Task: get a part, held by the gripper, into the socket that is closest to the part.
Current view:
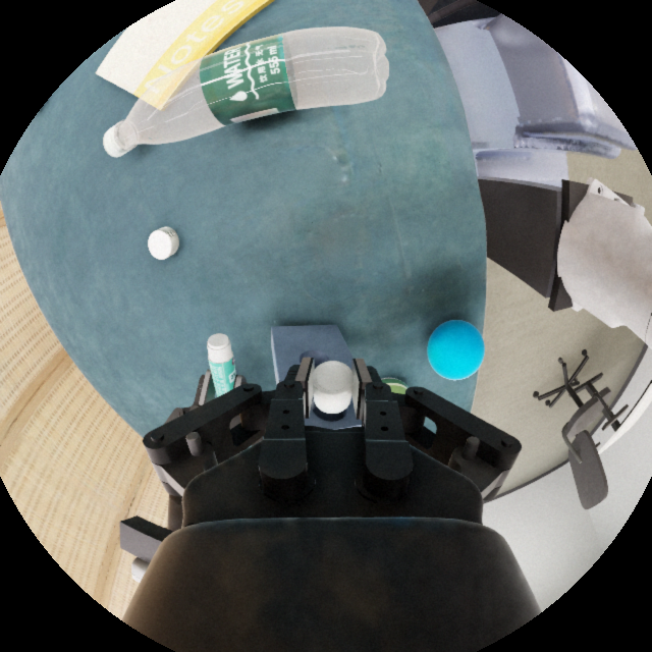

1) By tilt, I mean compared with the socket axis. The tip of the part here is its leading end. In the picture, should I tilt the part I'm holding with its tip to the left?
Yes
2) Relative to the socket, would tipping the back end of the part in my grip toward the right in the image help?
Yes
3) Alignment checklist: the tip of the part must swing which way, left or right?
left
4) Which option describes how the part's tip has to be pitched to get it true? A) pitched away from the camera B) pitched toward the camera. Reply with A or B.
B
